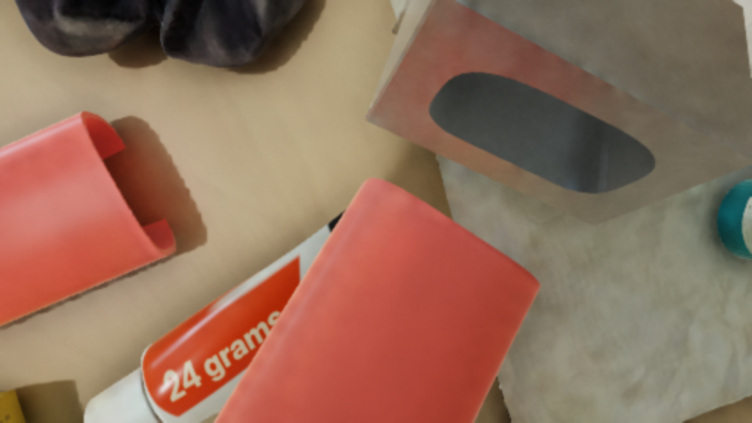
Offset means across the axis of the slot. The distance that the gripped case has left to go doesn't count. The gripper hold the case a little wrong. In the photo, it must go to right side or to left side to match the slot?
Right side
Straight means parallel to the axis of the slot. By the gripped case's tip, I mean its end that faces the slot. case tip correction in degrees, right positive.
-14
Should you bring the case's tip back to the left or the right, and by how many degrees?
The left, 14°
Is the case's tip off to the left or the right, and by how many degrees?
The right, 14°
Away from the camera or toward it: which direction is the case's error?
Away from the camera.
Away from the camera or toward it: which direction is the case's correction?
Toward the camera.
